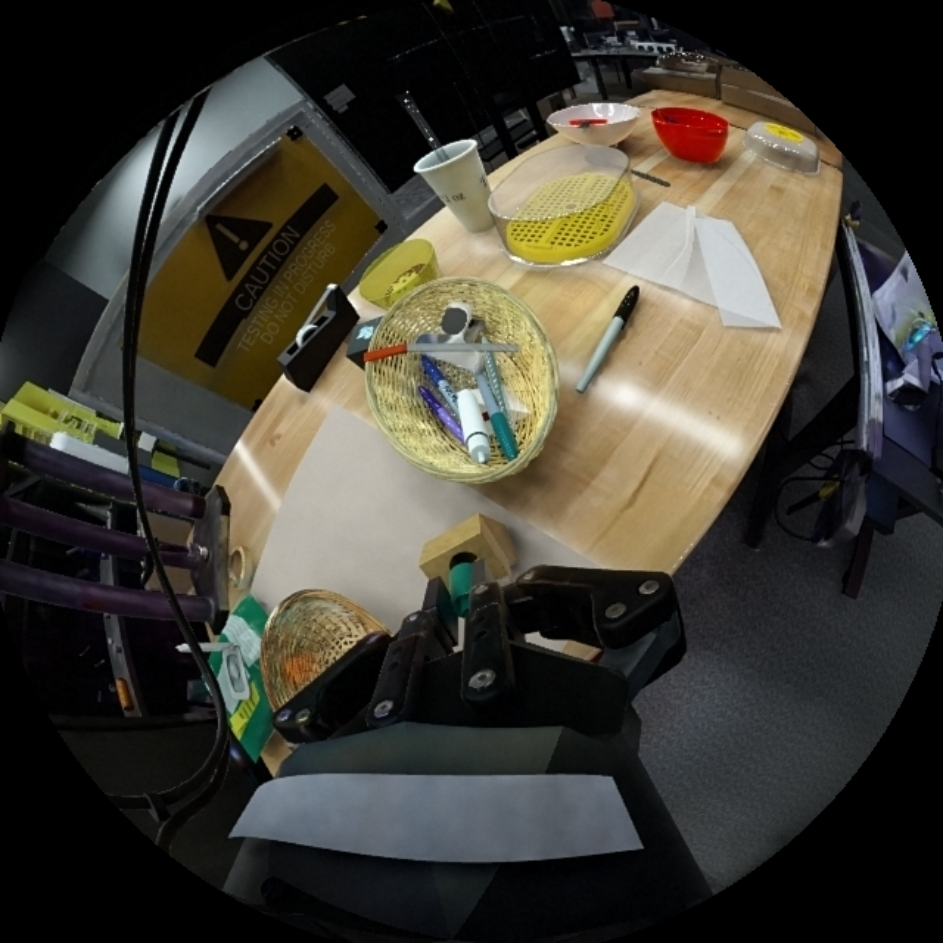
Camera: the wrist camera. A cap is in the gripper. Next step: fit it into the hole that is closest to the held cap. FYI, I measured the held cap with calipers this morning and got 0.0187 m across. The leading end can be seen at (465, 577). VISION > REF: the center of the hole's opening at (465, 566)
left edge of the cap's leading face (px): (448, 577)
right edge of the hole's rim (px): (481, 566)
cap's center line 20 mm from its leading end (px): (467, 595)
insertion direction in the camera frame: [-0.01, -0.20, 0.98]
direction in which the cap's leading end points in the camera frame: [-0.08, -0.19, 0.98]
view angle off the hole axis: 28°
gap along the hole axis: 13.0 mm
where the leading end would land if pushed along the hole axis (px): (465, 566)
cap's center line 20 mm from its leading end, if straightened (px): (465, 596)
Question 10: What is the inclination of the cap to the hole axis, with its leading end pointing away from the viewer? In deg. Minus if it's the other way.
1
